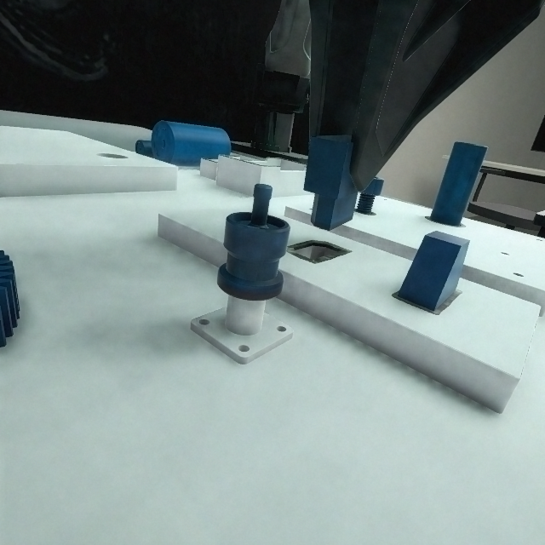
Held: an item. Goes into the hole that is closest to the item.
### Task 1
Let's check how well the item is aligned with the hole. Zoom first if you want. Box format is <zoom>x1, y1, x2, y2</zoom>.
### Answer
<zoom>230, 120, 410, 300</zoom>
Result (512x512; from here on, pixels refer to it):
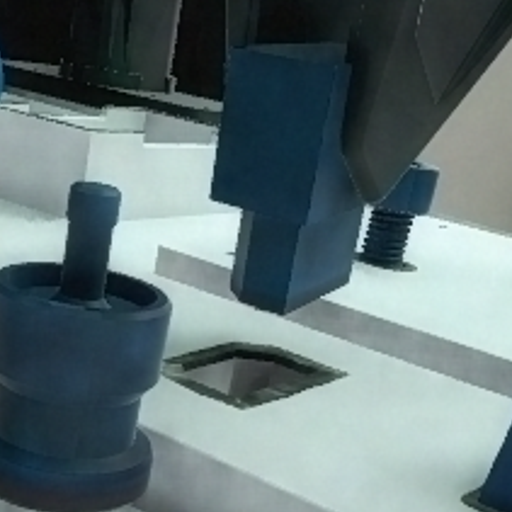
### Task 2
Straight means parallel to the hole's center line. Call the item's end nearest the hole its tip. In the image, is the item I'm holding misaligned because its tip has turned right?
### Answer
Yes
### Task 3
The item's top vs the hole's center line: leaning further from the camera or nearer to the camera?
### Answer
Nearer
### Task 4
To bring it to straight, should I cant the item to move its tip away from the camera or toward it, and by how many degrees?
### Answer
Tip toward the camera, 5°
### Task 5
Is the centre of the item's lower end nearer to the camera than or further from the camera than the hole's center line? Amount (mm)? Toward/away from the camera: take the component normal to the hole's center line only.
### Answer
Further, 7.7 mm
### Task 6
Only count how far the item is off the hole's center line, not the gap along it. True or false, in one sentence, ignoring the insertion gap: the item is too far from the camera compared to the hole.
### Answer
True, it is too far from the camera.
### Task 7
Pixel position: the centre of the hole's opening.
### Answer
(244, 369)
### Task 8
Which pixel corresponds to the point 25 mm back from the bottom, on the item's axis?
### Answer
(324, 69)
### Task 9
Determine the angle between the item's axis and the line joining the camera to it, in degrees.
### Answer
72°
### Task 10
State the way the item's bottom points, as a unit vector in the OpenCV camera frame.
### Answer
[-0.10, 0.88, 0.46]
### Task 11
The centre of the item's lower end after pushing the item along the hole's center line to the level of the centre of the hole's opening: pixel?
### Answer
(270, 355)
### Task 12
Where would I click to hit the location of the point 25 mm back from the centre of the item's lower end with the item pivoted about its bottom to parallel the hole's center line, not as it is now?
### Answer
(332, 69)
